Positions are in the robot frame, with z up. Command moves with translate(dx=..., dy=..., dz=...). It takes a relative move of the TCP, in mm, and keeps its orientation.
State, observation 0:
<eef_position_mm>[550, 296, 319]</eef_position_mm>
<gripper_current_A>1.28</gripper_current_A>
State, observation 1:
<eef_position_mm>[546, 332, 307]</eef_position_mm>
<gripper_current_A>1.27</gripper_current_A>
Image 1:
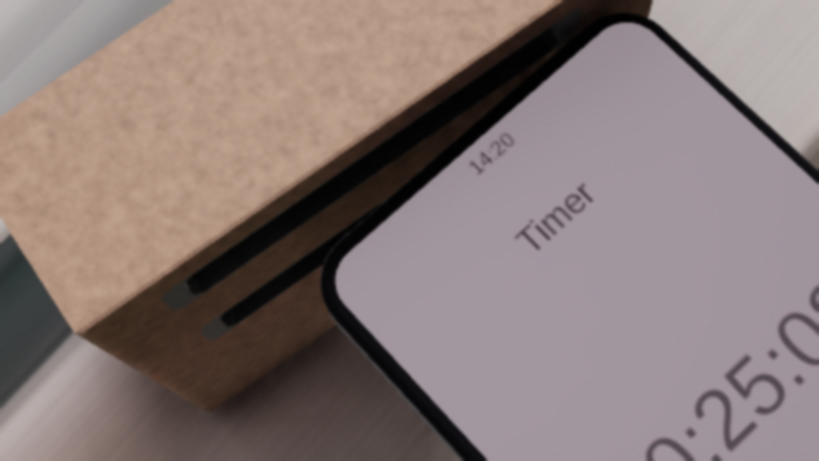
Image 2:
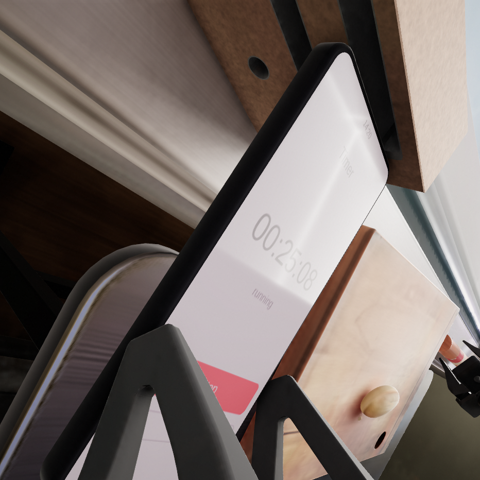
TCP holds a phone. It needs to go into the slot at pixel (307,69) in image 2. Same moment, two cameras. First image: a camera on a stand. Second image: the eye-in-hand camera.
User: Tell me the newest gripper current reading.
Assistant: 1.27 A
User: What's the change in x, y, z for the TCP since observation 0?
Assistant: [-4, 36, -12]
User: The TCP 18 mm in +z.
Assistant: translate(dx=0, dy=0, dz=18)
